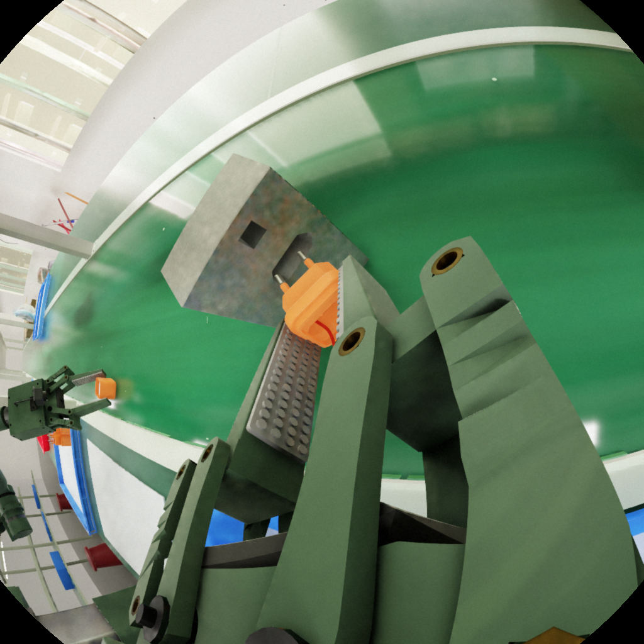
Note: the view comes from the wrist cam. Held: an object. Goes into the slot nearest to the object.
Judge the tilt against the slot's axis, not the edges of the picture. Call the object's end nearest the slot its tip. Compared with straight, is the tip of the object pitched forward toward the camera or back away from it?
The tip is pitched back away from the camera.
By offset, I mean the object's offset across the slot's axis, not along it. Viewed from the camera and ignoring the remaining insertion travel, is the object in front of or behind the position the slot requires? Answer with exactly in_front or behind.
in_front
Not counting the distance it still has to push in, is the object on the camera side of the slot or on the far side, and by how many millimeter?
On the camera side, 2.5 mm.
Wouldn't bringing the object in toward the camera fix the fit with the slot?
No
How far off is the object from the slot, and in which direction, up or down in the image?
4.5 mm down
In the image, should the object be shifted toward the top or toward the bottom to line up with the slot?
Toward the top
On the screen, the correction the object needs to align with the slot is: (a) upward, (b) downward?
(a) upward
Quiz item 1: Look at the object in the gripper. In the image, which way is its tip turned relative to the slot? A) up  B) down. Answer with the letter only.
A
